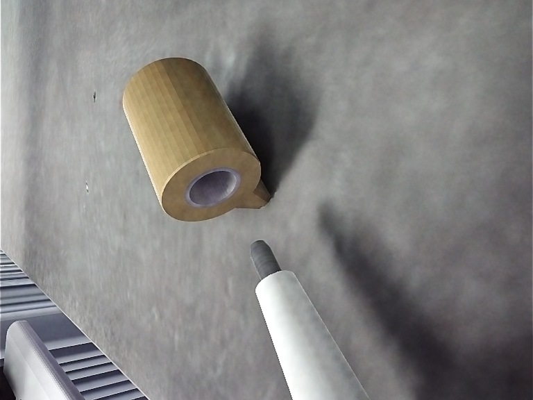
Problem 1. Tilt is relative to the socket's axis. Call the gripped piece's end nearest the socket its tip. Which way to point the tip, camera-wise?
Toward the camera.
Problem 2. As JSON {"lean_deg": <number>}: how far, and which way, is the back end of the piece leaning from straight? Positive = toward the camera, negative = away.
{"lean_deg": 6}
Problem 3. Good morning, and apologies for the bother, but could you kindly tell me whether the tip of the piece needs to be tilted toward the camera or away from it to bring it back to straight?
Toward
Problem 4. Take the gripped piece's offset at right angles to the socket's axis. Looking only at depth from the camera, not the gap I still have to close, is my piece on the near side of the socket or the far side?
It's on the far side.
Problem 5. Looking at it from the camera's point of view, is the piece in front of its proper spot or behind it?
behind
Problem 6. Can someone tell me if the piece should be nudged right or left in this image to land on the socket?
It should be nudged left.
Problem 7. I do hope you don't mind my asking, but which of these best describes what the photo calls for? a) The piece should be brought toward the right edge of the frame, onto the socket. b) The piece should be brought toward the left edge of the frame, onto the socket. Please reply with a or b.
b
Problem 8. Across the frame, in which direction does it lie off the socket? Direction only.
right
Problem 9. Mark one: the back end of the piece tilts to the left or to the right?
left
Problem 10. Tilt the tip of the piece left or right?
Left
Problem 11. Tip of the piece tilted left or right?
Right
